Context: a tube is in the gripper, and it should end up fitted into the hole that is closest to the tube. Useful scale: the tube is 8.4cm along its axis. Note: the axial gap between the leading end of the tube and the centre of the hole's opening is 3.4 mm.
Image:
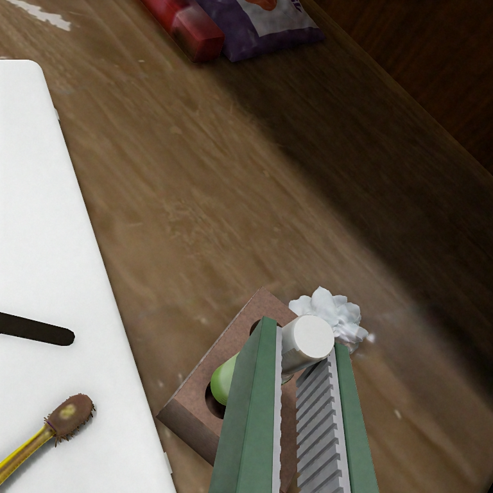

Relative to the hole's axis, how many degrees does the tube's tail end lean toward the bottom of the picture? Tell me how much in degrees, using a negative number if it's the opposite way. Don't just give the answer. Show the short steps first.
Leading end at (229,385)
50 mm back along its center line: (268,361)
If it were straight, that would be at (270,353)
The difference has a component of 8.6 px toward the bottom of the picture
At about 2.64 px/mm, that's 8.6 / 2.64 = 3.3 mm
Its tail end leans asin(3.3 / 50) = 4° that way, so its leading end points toward the top of the picture
Answer: 4

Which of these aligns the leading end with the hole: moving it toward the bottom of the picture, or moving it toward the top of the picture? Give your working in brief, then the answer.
Leading end at (229,385), hole at (226,396)
Gap along the axis ≈ 3.4 mm
Pushed straight in, it lands at (227,387)
Its miss has a component of 9.4 px toward the top of the picture
Scale that way ≈ 2.18 px/mm
Offset = 9.4 / 2.18 = 4.3 mm
Answer: down
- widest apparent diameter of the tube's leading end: 42 px
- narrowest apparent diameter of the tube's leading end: 38 px
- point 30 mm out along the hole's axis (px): (249,380)
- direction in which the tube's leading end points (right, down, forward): [-0.33, 0.44, 0.83]
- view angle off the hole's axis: 21°
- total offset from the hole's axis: 4.3 mm
